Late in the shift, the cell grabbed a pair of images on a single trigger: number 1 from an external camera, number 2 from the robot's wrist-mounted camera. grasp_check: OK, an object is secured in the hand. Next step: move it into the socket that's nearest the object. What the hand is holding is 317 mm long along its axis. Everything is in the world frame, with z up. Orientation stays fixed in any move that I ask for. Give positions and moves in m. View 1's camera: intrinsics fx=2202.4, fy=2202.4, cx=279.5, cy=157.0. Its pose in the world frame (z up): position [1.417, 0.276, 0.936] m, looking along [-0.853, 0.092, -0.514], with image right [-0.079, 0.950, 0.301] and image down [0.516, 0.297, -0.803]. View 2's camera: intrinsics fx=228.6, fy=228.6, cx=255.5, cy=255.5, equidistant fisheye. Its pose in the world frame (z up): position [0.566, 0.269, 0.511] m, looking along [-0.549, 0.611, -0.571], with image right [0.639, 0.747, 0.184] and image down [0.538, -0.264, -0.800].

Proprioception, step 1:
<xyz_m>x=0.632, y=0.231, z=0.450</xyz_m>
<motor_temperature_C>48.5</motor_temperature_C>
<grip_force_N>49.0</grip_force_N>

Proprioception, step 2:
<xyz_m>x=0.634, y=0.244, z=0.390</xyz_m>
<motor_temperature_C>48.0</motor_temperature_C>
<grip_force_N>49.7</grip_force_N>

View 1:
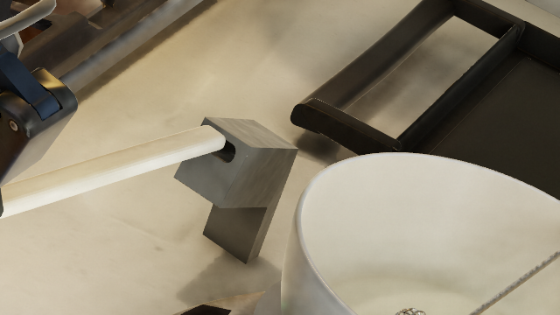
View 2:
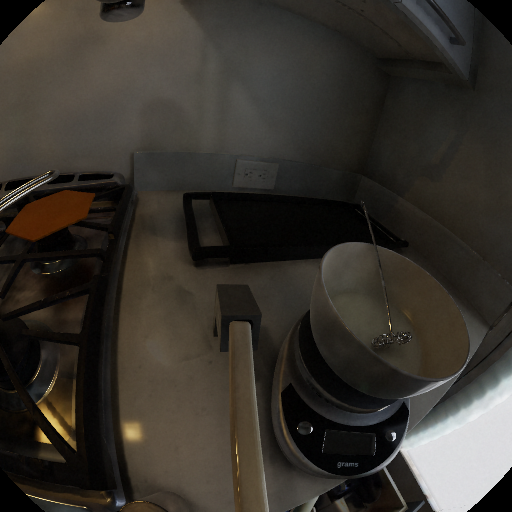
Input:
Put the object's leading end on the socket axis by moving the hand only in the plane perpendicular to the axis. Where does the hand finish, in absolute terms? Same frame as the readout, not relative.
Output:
x=0.637, y=0.246, z=0.385
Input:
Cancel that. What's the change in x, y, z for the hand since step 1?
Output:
x=0.002, y=0.013, z=-0.060
